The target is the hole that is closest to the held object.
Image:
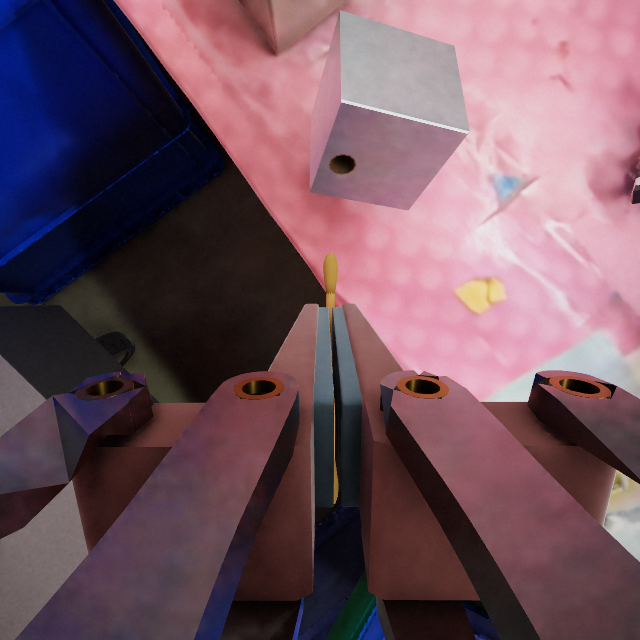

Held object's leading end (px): (330, 253)
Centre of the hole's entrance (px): (342, 164)
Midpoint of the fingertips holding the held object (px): (330, 339)
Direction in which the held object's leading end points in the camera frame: [0.00, -0.99, 0.11]
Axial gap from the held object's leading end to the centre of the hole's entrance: 33.8 mm
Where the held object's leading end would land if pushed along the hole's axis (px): (330, 170)
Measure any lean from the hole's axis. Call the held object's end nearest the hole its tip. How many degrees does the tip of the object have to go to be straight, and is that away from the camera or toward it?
14°, away from the camera
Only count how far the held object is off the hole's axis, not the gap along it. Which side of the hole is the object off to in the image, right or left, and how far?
Left, 4.2 mm
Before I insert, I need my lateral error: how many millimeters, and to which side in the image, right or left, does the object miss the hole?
4.2 mm, left
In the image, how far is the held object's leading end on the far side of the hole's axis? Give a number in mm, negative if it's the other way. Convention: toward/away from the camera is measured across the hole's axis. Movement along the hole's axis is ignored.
+2.7
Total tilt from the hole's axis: 14°
